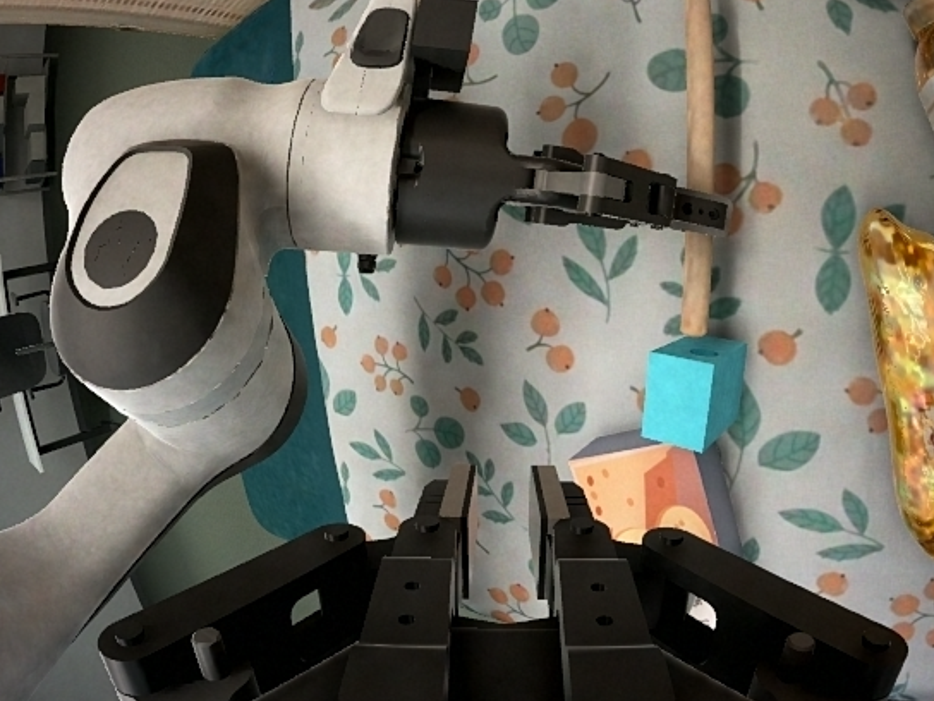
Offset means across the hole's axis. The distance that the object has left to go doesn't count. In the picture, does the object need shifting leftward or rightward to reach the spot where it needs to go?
It needs shifting rightward.
